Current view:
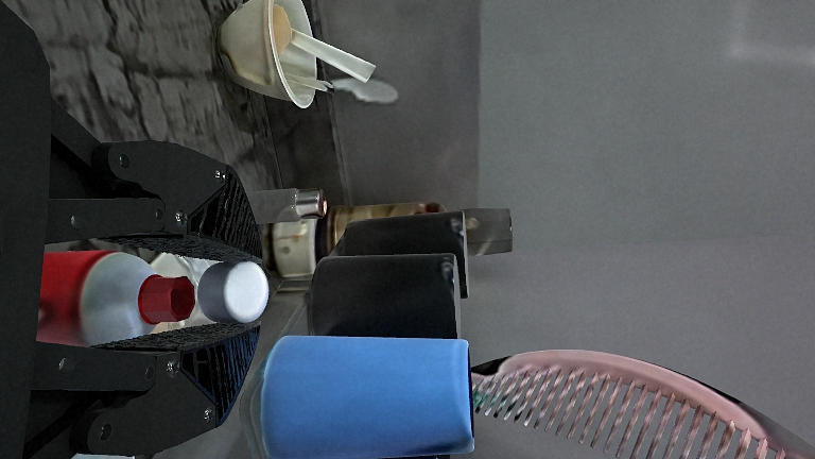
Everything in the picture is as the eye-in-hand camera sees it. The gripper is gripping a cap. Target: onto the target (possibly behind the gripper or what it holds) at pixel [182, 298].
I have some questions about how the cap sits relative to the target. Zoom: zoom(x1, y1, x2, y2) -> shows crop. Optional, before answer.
zoom(130, 220, 270, 360)
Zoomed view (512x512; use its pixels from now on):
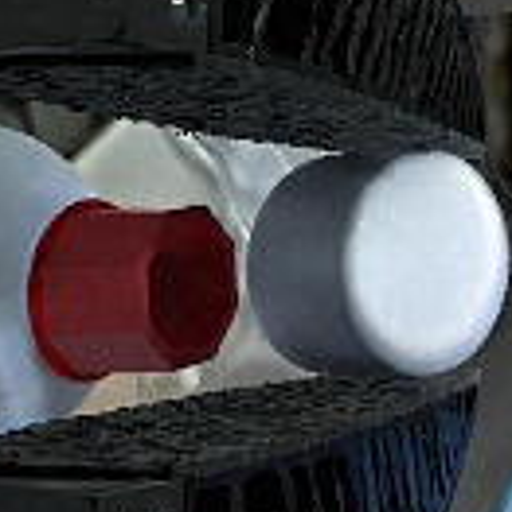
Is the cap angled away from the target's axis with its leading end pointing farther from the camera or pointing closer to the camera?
farther
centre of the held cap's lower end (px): (329, 264)
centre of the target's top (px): (190, 286)
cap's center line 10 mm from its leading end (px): (401, 262)
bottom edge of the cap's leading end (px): (328, 375)
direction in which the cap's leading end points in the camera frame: [-0.90, 0.07, 0.43]
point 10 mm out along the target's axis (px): (278, 283)
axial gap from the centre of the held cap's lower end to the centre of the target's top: 15.8 mm
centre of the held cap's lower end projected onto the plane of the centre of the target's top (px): (190, 269)
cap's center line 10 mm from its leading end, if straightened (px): (419, 260)
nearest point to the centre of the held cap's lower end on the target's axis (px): (329, 281)
